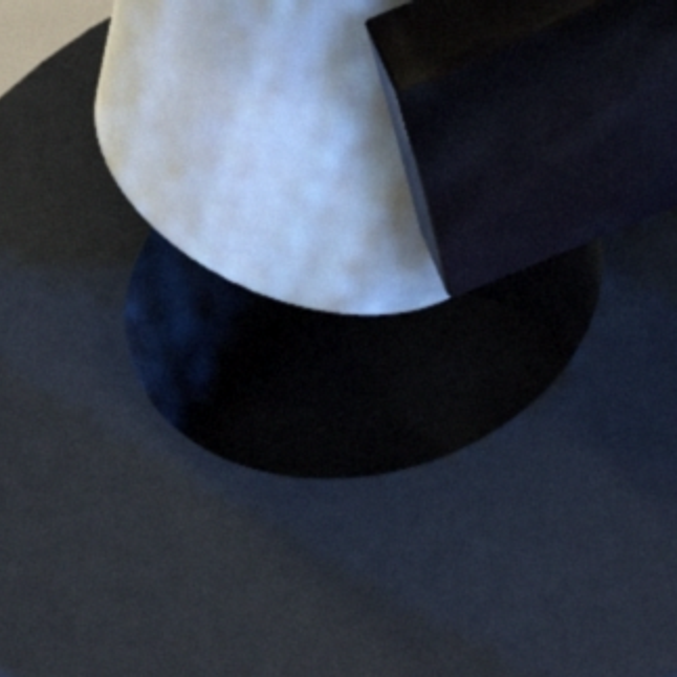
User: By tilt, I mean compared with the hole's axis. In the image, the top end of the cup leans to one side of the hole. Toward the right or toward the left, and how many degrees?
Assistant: Toward the right, 29°
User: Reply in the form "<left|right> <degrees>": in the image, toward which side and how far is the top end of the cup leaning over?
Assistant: right 29
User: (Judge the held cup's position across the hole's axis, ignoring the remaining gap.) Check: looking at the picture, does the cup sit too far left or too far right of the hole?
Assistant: Too far left
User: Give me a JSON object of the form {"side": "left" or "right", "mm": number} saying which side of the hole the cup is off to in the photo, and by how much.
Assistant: {"side": "left", "mm": 2}
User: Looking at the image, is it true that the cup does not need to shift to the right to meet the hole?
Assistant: No
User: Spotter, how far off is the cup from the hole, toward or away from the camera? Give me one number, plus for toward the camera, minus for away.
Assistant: -4 mm
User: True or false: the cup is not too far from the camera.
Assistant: False
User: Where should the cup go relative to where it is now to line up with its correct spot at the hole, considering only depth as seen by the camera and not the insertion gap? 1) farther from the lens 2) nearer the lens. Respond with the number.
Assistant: 2
